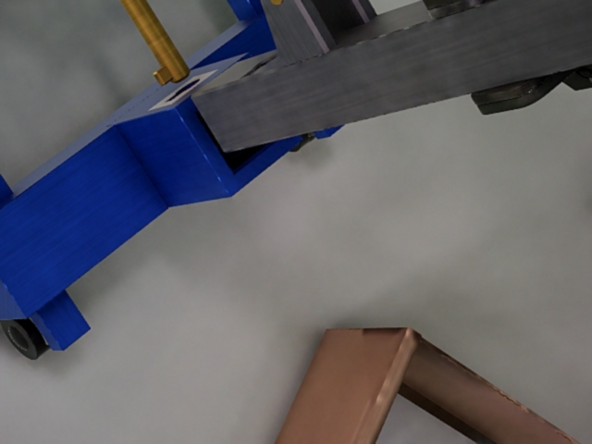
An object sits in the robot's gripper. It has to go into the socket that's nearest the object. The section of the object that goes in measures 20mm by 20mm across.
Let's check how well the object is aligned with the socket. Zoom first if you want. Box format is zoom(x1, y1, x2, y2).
zoom(20, 0, 370, 350)
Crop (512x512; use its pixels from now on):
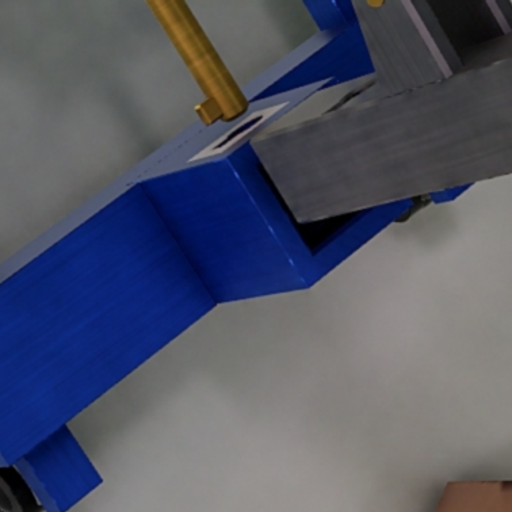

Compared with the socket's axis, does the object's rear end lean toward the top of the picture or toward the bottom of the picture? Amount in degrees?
Up, 1°

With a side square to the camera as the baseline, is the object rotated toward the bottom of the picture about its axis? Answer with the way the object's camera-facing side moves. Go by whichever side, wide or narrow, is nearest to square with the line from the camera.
Yes

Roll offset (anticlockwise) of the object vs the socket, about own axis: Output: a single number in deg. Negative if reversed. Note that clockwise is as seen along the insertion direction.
-1

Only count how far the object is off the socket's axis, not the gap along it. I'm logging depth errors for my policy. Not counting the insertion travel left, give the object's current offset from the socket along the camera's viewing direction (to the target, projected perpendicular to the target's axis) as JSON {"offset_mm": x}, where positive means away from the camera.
{"offset_mm": -8.5}

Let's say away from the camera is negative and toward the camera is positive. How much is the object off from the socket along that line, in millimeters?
+8.5 mm

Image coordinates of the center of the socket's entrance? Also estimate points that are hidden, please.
(322, 181)

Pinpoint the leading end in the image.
(307, 157)

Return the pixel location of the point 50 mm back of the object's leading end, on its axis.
(442, 118)

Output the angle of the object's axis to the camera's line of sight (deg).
31°

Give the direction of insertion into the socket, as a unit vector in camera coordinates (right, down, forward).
[-0.52, 0.07, 0.85]

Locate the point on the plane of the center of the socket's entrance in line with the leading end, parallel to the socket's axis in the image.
(280, 164)

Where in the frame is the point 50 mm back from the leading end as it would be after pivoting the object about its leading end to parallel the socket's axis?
(441, 123)
